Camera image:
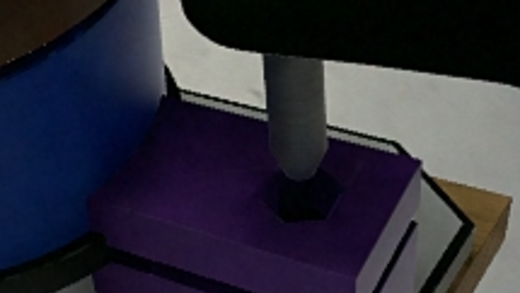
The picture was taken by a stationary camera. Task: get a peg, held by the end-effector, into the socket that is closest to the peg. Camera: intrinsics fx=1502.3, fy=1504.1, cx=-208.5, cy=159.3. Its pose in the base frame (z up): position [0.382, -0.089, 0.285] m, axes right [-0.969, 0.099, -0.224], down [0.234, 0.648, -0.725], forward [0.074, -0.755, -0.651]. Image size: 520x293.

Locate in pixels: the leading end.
(300, 172)
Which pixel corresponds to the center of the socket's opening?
(300, 192)
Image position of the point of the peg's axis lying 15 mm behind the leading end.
(293, 70)
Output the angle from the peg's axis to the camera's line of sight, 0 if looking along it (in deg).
45°
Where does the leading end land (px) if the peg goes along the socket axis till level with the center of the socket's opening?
(300, 193)
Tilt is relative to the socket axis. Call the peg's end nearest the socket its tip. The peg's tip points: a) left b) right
b
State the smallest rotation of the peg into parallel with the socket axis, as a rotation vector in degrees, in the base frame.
[0, -3, 0]
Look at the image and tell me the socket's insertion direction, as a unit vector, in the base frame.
[0.00, 0.00, -1.00]
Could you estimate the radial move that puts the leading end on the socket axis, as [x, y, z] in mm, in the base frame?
[-0.1, -0.1, 0.0]
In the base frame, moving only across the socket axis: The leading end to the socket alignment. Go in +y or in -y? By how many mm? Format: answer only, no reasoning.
-y, 0.1 mm
